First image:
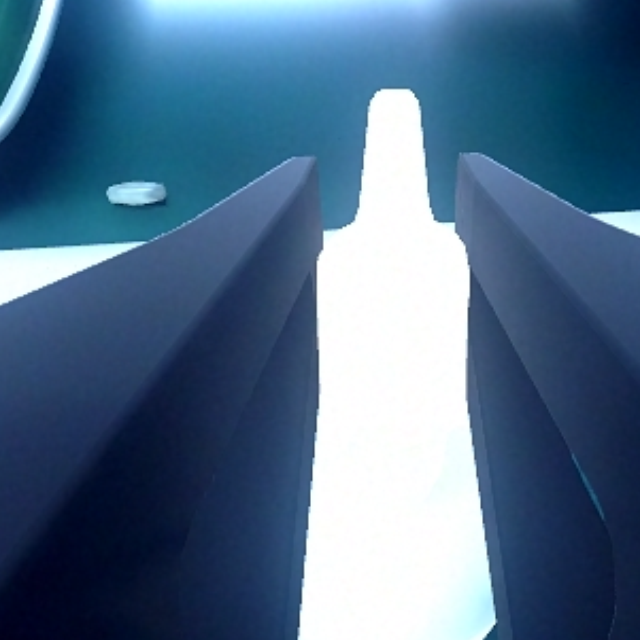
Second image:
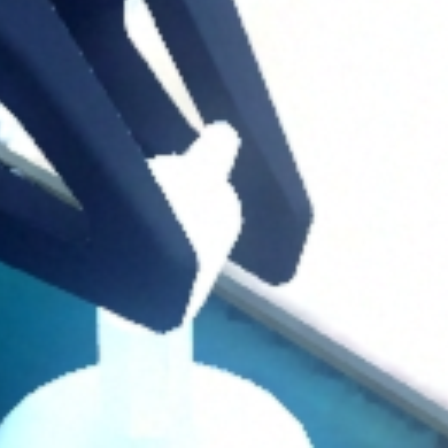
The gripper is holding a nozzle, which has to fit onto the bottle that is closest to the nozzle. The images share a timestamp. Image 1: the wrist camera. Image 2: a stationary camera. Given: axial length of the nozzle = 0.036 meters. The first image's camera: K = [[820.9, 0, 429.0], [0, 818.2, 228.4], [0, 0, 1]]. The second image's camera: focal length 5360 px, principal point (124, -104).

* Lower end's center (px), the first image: (394, 400)
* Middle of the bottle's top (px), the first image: (393, 415)
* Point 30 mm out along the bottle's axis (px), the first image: (396, 282)
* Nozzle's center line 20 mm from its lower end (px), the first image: (389, 242)
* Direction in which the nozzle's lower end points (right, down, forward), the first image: [0.01, 0.92, 0.40]
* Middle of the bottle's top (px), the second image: (144, 306)
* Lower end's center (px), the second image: (144, 278)
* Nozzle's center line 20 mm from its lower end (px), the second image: (191, 200)
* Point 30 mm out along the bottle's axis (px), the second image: (141, 116)
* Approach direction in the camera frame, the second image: [0.02, 0.87, 0.49]
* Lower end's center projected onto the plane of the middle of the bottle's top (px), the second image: (144, 305)
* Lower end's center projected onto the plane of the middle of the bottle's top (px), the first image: (393, 415)
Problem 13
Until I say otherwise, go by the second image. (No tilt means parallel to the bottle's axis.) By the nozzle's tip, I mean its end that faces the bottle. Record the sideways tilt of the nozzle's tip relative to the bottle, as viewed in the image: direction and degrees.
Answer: Left, 19°
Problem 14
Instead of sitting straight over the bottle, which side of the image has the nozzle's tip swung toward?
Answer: Left
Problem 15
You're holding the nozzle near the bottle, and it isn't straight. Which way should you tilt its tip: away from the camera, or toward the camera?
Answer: toward
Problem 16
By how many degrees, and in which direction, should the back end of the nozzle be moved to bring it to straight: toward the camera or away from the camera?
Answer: 25°, away from the camera
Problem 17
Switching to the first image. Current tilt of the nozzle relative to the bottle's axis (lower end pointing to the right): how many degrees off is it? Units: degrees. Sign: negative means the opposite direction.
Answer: 3
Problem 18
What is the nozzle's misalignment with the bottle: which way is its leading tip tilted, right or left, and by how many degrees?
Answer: Right, 3 degrees
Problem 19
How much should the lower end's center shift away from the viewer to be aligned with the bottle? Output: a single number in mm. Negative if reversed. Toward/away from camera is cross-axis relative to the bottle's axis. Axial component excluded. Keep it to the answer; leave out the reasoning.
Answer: 0.0
